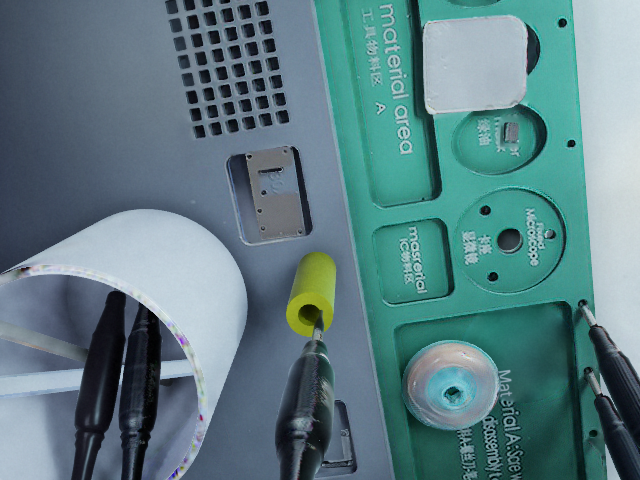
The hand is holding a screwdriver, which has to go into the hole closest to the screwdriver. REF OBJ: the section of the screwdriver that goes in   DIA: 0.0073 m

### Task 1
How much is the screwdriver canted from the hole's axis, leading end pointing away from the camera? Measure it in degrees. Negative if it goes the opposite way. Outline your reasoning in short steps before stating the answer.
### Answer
If it were straight, the screwdriver would be seen about 21° from end-on
It's seen about 19° from end-on
Its rear end leans 21 - 19 = 2° towards the camera, so its leading end points away from the camera
Answer: 2

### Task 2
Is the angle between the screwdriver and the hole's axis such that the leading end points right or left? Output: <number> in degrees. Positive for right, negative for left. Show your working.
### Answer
Leading end at (321, 310)
50 mm back along its center line: (312, 372)
If it were straight, that would be at (313, 379)
The difference has a component of 2.1 px left
At about 3.8 px/mm, that's 2.1 / 3.8 = 0.6 mm
Its rear end leans asin(0.6 / 50) = 1° that way, so its leading end points right
Answer: 1

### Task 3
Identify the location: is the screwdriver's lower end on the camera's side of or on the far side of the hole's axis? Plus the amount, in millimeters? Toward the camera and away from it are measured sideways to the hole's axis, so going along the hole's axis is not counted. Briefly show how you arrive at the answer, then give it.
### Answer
Leading end at (321, 310), hole at (309, 315)
Gap along the axis ≈ 1.5 mm
Pushed straight in, it lands at (321, 308)
Its miss has a component of 7.8 px towards the camera
Scale that way ≈ 2.73 px/mm
Offset = 7.8 / 2.73 = 2.9 mm
Answer: 2.9 mm to the camera's side
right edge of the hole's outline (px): (320, 316)
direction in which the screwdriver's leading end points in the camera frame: [0.05, -0.22, 0.97]
